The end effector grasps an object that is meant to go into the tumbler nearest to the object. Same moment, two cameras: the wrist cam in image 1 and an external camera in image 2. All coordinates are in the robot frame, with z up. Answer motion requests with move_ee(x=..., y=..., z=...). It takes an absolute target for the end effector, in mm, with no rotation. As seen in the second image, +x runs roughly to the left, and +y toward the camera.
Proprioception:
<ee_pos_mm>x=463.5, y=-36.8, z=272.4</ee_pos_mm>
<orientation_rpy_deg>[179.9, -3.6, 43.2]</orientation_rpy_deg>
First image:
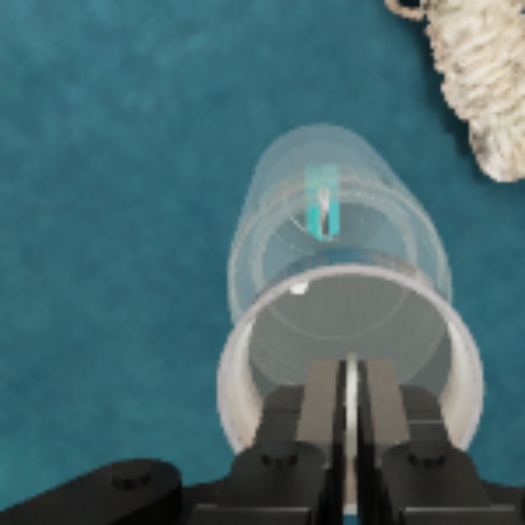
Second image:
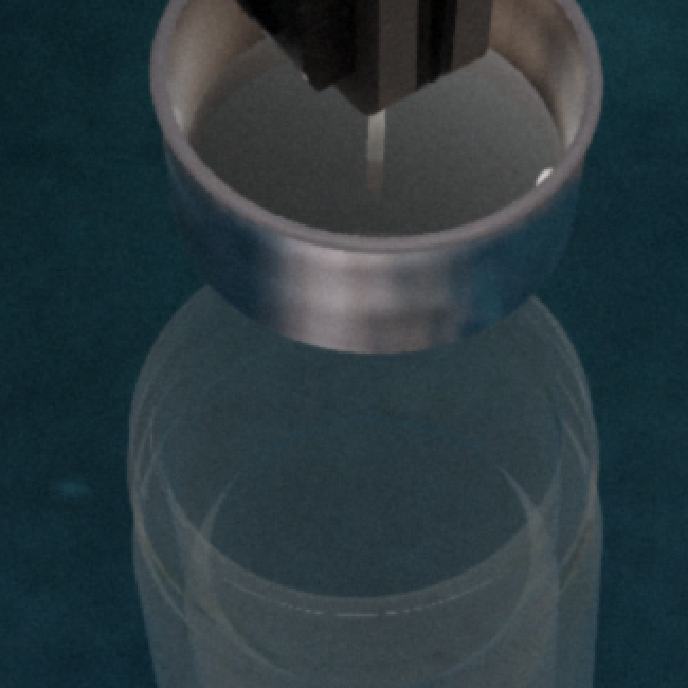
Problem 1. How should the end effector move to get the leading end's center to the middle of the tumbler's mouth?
move_ee(x=466.9, y=-38.5, z=218.1)
